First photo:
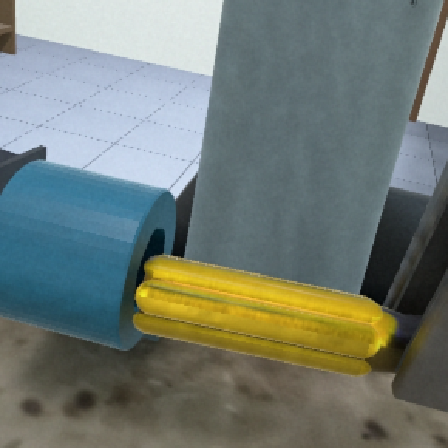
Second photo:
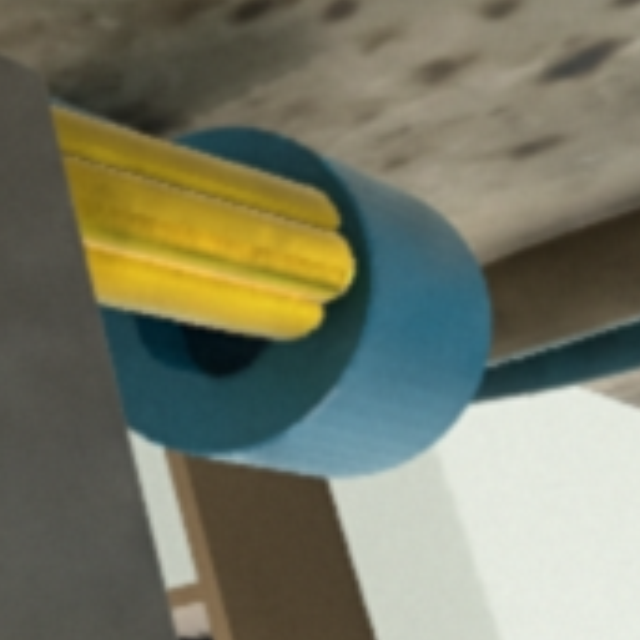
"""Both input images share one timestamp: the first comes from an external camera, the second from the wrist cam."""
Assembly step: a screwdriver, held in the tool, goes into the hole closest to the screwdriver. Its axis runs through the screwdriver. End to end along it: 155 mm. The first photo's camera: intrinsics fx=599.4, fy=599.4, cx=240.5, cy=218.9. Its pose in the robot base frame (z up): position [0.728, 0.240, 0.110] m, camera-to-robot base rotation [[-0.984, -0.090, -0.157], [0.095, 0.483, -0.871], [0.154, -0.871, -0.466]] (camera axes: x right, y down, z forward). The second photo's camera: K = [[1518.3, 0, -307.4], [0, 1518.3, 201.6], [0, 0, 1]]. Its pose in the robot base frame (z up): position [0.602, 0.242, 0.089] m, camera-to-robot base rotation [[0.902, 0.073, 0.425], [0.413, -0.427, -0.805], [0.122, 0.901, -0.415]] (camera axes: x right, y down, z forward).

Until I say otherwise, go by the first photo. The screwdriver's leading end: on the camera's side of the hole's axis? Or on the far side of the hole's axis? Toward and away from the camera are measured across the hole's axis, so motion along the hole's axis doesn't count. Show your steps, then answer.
The first photo: leading end at [141, 290], hole at [150, 269]
The second photo: leading end at [289, 265], hole at [207, 287]
Let g be the gap along the axis, d the offset away from the first photo's camera, and s the offset downward in the first photo
s ≈ 4.7 mm
In the first photo it looks -0.7 mm out along the axis: 0.97 g + 0.24 d = -0.7
In the second photo it looks -7.1 mm out along the axis: 0.51 g + 0.86 d + 0.01 s = -7.1
Solving: g = 1.6 mm, d = -9.2 mm
Answer: Camera's side
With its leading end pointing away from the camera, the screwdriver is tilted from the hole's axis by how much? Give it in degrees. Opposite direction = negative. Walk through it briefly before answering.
Leading end at [141, 290]
50 mm back along its center line: [375, 339]
If it were straight, that would be at [378, 351]
The difference has a component of 4.0 px away from the camera
At about 0.75 px/mm, that's 4.0 / 0.75 = 5.3 mm
Its back end leans asin(5.3 / 50) = 6° that way, so its leading end points towards the camera
Answer: -6
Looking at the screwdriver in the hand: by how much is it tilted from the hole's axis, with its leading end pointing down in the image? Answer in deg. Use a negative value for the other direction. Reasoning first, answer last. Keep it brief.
Leading end at [141, 290]
50 mm back along its center line: [375, 339]
If it were straight, that would be at [378, 351]
The difference has a component of 10.1 px up in the image
At about 4.94 px/mm, that's 10.1 / 4.94 = 2.0 mm
Its back end leans asin(2.0 / 50) = 2° that way, so its leading end points down in the image
Answer: +2
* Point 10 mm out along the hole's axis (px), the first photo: [192, 280]
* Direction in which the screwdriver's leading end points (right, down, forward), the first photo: [-0.98, -0.21, 0.00]
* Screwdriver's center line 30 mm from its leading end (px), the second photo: [103, 215]
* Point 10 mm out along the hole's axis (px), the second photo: [159, 272]
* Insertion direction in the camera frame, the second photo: [0.74, 0.20, 0.65]
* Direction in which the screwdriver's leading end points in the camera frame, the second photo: [0.81, 0.18, 0.56]
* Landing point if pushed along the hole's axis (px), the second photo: [296, 267]
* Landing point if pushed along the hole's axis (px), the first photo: [134, 288]
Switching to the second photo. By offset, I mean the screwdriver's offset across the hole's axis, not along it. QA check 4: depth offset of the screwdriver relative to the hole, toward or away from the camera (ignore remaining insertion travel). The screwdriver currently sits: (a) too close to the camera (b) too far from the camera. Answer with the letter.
a
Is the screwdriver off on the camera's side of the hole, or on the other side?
the camera's side
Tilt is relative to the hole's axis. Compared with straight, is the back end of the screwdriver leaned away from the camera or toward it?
Away from the camera
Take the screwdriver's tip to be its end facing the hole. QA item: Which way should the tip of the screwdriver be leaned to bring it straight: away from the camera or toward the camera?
The tip should be leaned 6° away from the camera.
